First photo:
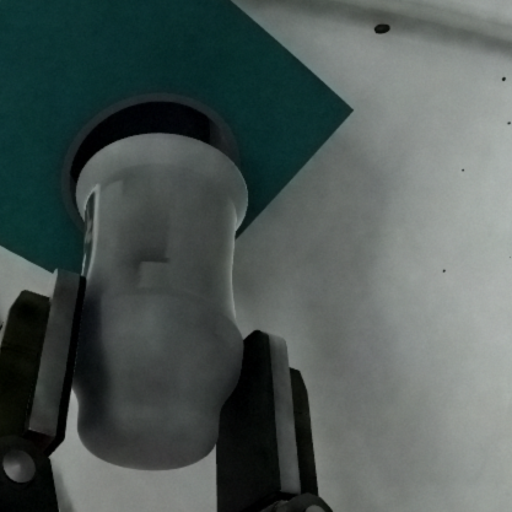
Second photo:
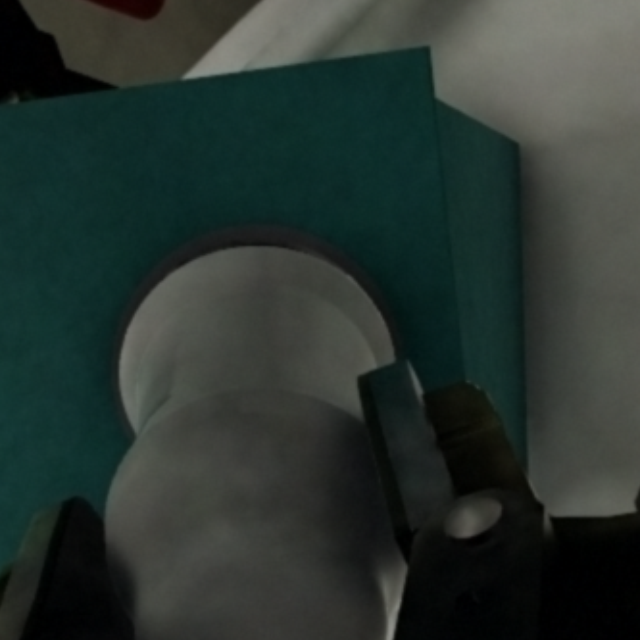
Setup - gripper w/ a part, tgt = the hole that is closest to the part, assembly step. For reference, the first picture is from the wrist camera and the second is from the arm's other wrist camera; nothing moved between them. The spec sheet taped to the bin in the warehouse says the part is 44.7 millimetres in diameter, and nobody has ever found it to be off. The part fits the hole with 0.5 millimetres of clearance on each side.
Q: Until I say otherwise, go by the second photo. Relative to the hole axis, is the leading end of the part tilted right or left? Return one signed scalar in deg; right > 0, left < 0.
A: -1

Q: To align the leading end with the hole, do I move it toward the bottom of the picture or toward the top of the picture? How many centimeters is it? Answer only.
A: down, 0.03 cm

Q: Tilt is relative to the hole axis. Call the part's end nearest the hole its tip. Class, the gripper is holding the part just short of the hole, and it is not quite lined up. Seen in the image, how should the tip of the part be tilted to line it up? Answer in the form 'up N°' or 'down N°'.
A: down 21°

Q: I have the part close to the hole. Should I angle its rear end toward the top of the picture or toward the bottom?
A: Top

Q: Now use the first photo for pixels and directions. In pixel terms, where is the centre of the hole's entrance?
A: (152, 178)

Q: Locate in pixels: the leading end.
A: (161, 196)

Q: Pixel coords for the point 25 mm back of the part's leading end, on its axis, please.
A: (157, 272)

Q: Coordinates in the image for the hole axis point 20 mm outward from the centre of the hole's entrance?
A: (169, 217)

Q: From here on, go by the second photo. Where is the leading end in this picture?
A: (257, 375)

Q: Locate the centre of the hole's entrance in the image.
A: (257, 372)

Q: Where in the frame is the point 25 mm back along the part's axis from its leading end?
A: (258, 449)

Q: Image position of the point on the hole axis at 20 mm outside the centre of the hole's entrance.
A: (255, 382)

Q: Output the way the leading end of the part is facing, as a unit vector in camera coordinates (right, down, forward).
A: [0.00, -0.47, 0.88]

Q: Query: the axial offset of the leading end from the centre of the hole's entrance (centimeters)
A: 1.02 cm

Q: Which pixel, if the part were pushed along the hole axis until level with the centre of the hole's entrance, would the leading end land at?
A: (258, 370)

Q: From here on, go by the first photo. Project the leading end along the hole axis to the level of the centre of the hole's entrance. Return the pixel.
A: (153, 178)

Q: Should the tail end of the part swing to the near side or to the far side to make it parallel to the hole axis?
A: near side

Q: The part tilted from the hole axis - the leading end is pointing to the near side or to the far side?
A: near side
